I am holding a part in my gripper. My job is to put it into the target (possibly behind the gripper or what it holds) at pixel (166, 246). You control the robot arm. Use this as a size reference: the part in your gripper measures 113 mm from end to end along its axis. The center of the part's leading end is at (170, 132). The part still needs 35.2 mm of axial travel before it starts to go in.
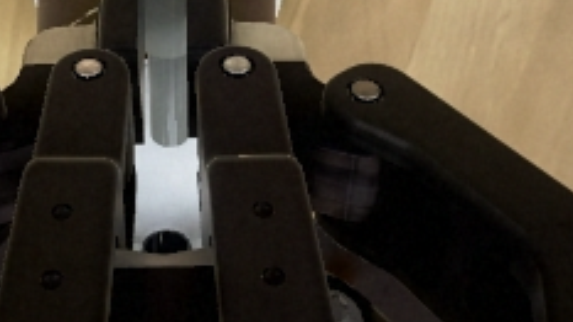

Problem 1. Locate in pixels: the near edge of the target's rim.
(166, 261)
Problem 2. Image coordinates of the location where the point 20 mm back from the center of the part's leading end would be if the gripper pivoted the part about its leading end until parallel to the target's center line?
(167, 53)
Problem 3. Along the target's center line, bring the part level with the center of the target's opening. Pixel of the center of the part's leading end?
(174, 258)
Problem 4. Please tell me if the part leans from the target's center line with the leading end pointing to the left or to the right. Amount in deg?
0°
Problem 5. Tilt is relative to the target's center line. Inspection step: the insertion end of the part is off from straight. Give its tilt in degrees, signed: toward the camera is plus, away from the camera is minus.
-11°
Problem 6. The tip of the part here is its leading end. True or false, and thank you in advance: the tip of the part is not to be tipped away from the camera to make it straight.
True
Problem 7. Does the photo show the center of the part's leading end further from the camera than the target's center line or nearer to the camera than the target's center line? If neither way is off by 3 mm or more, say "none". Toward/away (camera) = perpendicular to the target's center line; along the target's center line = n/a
nearer
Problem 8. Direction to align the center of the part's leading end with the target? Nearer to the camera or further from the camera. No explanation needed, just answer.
further
